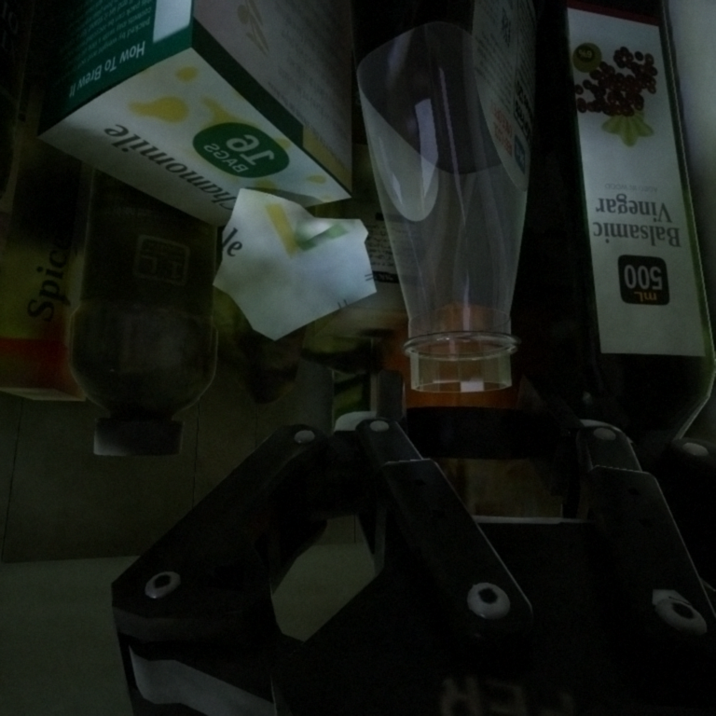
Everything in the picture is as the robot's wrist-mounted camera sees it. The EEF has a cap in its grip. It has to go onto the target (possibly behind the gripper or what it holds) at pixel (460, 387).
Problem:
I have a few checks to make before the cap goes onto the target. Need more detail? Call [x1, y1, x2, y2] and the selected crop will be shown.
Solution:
[350, 320, 560, 530]
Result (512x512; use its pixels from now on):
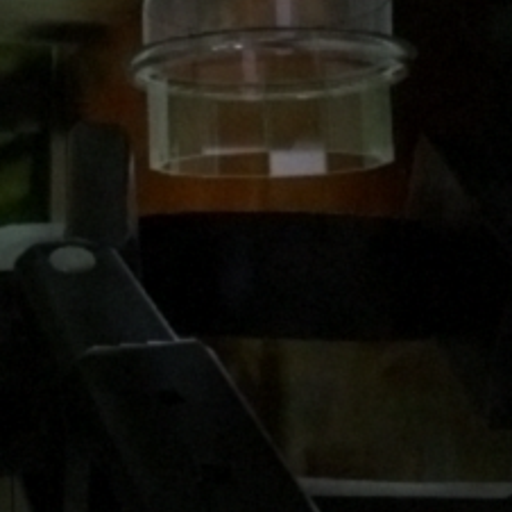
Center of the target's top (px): (268,166)
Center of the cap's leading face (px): (273,219)
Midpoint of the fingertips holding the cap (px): (263,191)
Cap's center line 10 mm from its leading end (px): (274,295)
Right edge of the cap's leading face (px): (423,220)
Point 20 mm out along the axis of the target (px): (273,312)
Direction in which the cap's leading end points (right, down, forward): [0.02, -0.99, 0.16]
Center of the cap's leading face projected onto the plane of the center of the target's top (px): (271,160)

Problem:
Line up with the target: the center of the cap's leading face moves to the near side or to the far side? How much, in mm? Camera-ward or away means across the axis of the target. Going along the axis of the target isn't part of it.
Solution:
Can't tell exactly from this view: probably between 1 mm to the far side and 13 mm to the far side. A closer look or another angle would help.
